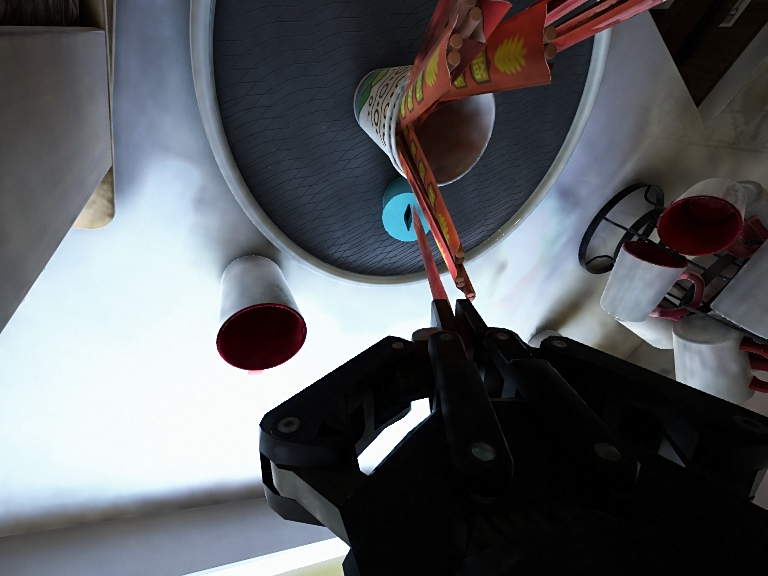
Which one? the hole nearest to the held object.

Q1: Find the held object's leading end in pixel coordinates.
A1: (413, 215)

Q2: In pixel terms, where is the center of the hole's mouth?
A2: (408, 217)

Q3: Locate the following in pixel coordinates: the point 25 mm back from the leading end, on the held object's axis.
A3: (415, 223)

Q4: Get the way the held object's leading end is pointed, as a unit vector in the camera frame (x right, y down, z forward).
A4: [-0.01, -0.48, 0.88]

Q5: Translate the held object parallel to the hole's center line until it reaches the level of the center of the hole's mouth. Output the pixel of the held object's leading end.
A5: (413, 214)

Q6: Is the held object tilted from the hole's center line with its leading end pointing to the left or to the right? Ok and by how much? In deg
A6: 2.8 degrees left

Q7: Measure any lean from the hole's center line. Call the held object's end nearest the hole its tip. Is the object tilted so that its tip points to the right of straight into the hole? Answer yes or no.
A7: no

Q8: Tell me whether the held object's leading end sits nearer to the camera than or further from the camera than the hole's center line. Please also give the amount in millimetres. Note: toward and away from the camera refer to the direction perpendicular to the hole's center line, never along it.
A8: 3.1 mm nearer

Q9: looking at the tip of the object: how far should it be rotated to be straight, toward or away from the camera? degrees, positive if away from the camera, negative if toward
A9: -2.8°

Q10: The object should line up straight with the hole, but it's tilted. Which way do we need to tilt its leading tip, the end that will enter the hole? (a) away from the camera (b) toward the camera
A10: b
